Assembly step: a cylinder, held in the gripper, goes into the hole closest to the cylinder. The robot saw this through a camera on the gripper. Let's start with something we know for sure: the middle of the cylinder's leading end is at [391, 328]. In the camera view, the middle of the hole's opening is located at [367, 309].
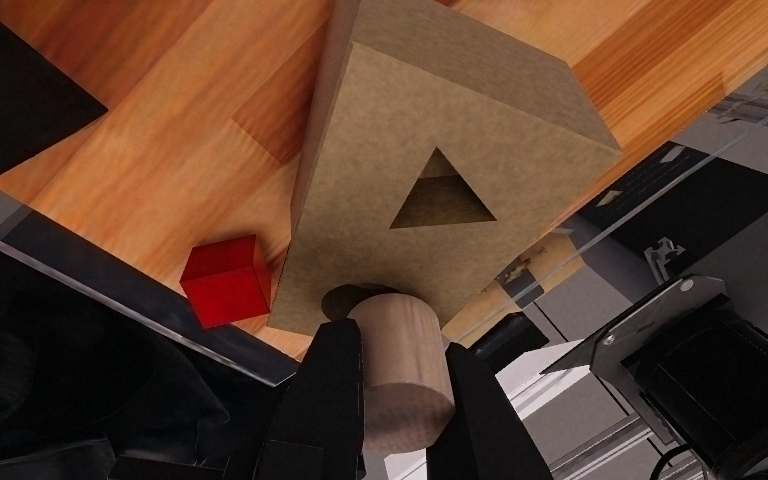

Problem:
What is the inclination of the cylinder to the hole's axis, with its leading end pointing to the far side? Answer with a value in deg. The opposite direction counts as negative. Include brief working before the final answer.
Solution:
If it were straight, the cylinder would be seen about 61° from end-on
It's seen about 45° from end-on
Its rear end leans 61 - 45 = 16° to the near side, so its leading end points to the far side
So: 16

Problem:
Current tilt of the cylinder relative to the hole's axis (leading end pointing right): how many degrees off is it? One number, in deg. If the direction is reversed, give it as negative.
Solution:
-3

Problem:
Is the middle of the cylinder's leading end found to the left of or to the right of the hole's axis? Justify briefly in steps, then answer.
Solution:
Leading end at [391, 328], hole at [367, 309]
Gap along the axis ≈ 6.5 mm
Pushed straight in, it lands at [392, 310]
Its miss has a component of 24.8 px right
Scale that way ≈ 3.17 px/mm
Offset = 24.8 / 3.17 = 7.8 mm
So: right
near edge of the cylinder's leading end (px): [394, 292]
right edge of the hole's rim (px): [414, 312]
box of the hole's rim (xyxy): [320, 282, 414, 332]
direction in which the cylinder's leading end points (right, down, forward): [-0.02, -0.53, 0.85]
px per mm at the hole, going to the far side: 1.7
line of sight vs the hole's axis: 59 degrees
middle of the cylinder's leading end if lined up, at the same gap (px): [365, 328]
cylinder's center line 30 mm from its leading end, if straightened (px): [387, 436]
